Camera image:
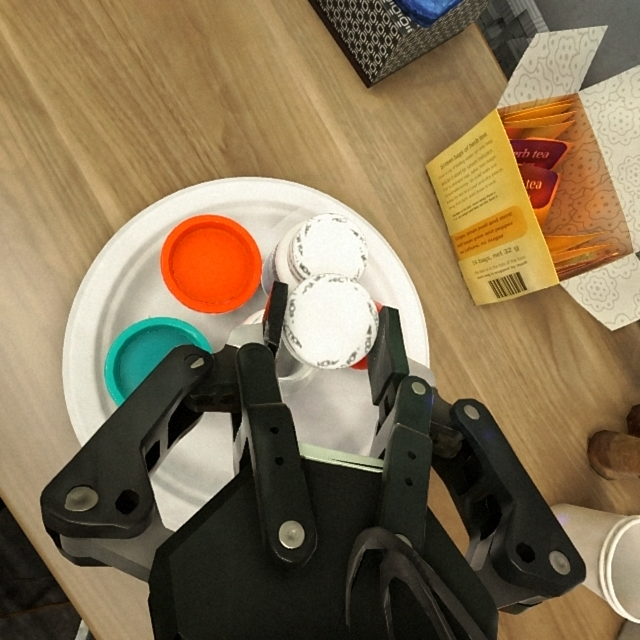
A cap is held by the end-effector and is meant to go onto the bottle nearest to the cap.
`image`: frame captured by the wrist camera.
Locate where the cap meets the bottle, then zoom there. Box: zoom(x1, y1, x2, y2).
zoom(200, 230, 380, 410)
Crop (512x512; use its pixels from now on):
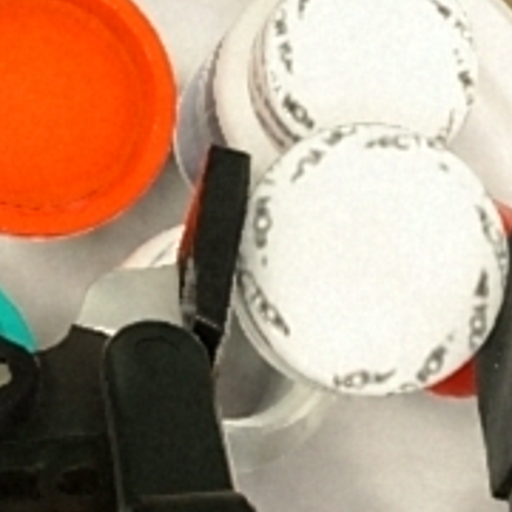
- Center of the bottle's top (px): (250, 340)
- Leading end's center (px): (352, 272)
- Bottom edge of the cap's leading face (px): (352, 397)
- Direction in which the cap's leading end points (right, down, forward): [-0.19, 0.13, 0.97]
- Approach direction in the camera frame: [-0.29, 0.10, 0.95]
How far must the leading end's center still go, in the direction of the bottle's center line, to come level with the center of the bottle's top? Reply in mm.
Unclear when looking along the axis: roughly 2 to 24 mm. A look from the side would help.
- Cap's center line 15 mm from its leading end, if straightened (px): (383, 262)
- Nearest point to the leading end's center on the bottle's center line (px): (279, 336)
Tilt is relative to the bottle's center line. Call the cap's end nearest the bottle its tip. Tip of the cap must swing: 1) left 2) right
1
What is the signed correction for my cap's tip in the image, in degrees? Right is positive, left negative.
-6°
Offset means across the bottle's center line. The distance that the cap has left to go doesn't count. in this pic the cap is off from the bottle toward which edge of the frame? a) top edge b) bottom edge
a
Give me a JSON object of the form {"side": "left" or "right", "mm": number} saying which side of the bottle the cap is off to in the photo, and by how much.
{"side": "right", "mm": 11.4}
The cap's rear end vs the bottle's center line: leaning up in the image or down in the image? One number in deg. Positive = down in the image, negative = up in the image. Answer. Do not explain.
-2
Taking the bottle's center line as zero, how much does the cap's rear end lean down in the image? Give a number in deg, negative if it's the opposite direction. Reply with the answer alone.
-2
